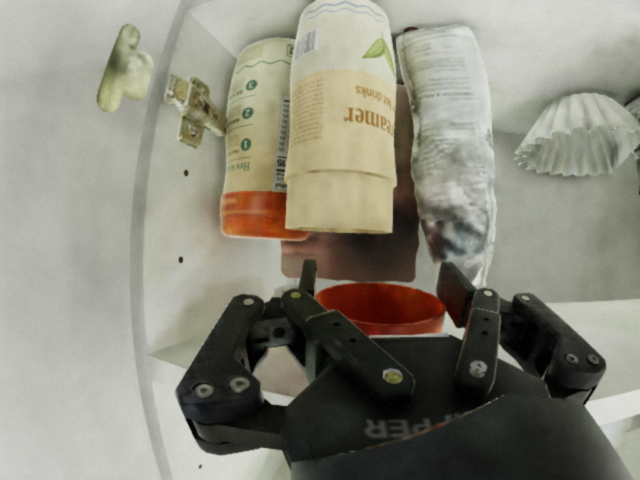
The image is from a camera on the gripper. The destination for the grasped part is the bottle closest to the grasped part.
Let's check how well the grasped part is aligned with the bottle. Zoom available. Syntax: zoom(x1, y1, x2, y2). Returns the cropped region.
zoom(280, 50, 640, 410)
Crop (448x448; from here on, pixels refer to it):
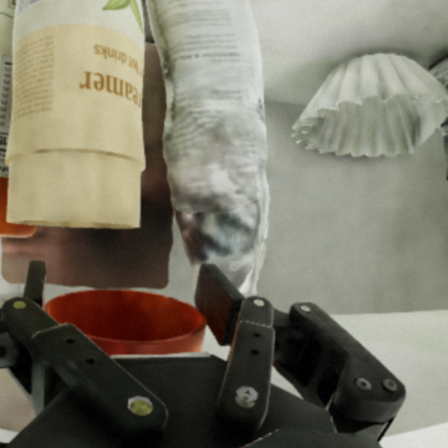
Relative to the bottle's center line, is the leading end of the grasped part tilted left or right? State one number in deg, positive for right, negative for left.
1
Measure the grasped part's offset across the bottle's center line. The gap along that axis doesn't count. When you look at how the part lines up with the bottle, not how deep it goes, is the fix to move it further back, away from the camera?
Yes
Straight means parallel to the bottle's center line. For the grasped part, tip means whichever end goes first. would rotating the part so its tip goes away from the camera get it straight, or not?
yes
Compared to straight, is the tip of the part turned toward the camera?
Yes
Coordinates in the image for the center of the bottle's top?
[73, 224]
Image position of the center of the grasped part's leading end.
[125, 310]
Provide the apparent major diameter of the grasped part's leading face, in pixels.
164
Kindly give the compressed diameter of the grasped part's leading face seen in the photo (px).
53
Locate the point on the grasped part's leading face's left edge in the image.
[42, 304]
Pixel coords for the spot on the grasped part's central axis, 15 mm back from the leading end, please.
[122, 340]
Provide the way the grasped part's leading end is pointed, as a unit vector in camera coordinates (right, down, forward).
[0.04, -0.99, -0.12]
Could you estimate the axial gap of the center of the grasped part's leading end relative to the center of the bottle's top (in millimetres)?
38.6
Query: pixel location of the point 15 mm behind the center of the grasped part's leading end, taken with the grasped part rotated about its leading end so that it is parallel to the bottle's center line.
[123, 342]
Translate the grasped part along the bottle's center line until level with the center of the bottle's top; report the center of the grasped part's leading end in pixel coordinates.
[129, 224]
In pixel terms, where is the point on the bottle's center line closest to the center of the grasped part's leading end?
[70, 299]
